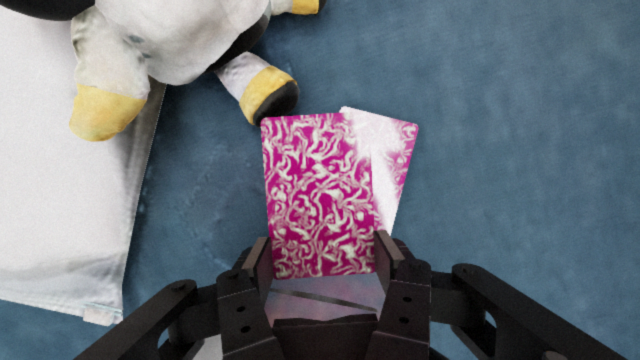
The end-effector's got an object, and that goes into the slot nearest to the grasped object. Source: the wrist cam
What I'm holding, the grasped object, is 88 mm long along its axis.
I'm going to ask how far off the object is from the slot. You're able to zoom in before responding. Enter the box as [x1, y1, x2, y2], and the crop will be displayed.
[170, 60, 470, 360]
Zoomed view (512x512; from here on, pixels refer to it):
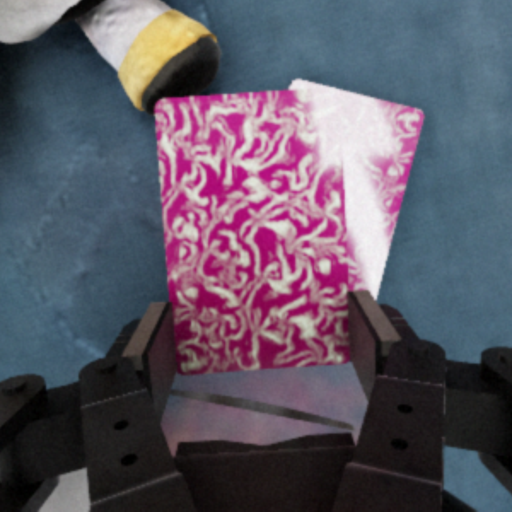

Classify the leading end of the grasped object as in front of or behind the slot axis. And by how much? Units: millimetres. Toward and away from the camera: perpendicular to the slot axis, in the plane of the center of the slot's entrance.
0.8 mm behind

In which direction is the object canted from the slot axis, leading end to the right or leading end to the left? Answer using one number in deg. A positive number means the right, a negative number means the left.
15

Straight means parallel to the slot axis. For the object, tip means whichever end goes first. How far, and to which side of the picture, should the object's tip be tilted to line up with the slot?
15° to the left
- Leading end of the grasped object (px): (264, 369)
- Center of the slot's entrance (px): (257, 406)
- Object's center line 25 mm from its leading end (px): (259, 293)
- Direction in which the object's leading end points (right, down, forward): [0.06, 0.99, 0.08]
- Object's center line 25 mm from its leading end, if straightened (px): (280, 294)
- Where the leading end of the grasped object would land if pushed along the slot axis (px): (256, 405)
